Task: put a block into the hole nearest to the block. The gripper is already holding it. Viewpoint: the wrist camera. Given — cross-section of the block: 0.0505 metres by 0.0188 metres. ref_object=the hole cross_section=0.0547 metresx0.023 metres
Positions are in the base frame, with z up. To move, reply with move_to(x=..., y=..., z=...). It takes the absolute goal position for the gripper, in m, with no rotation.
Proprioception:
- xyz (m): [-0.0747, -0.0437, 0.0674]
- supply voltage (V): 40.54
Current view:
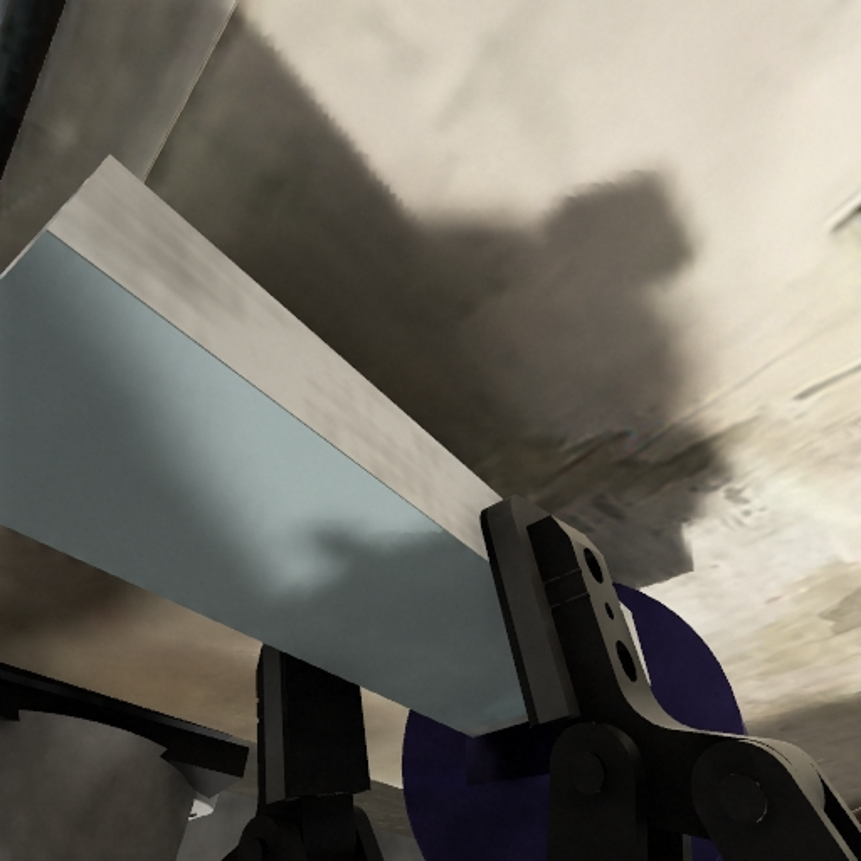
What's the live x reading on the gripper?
-0.0747 m

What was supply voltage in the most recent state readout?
40.54 V
